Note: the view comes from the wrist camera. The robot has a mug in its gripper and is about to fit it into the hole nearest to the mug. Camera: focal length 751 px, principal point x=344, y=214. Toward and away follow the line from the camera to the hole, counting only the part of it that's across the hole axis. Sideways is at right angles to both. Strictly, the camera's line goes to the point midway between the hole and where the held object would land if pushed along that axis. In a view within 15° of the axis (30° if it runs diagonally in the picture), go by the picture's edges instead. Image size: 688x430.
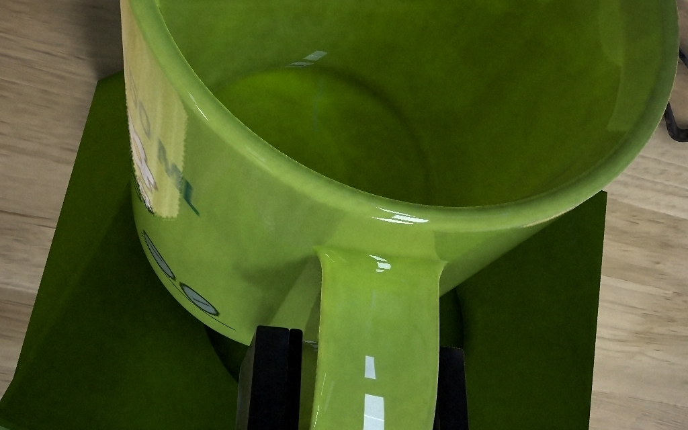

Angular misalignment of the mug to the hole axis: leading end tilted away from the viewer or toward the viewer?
Away
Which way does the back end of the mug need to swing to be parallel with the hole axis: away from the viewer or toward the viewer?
Away
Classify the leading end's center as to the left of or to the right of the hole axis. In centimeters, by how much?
Left, 2.41 cm
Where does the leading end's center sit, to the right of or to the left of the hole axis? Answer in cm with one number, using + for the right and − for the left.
-2.41
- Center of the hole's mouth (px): x=344, y=290
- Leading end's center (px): x=299, y=193
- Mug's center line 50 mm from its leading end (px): x=347, y=100
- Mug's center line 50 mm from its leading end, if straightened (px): x=359, y=63
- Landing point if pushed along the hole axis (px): x=272, y=253
